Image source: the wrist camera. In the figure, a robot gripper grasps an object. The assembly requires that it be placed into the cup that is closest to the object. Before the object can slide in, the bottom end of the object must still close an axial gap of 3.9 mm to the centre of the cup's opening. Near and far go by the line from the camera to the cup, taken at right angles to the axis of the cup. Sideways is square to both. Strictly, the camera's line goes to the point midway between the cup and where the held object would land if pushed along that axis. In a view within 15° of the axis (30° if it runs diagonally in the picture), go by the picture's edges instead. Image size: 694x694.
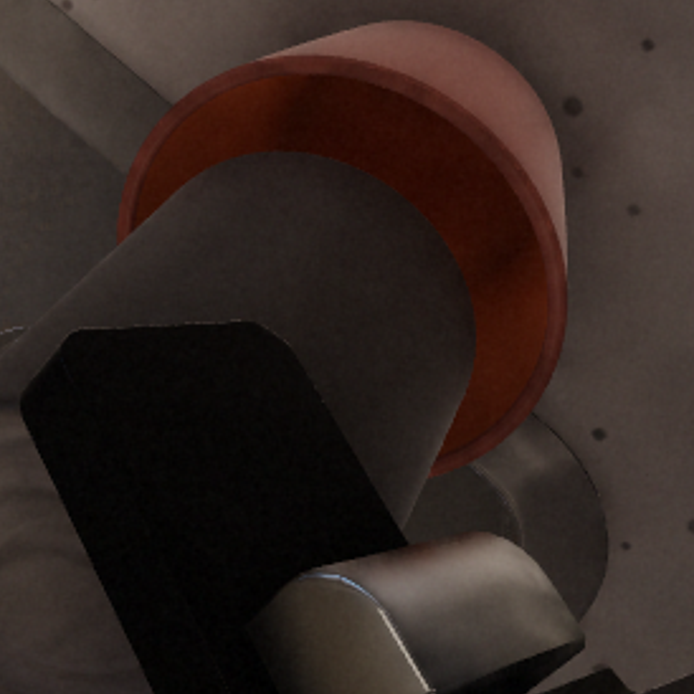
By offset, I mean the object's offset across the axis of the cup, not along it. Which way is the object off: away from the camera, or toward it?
away

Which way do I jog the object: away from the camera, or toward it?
toward

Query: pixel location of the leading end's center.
[304, 313]

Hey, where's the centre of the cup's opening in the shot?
[329, 283]

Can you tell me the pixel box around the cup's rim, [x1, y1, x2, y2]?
[131, 77, 547, 470]

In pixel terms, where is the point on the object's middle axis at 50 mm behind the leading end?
[125, 562]

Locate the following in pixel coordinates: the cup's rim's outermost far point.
[229, 425]

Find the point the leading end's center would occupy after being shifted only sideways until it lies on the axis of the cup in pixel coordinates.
[319, 297]

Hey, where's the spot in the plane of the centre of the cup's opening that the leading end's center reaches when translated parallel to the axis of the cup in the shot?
[314, 299]

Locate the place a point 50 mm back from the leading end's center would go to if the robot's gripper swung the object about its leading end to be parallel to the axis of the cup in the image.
[128, 564]
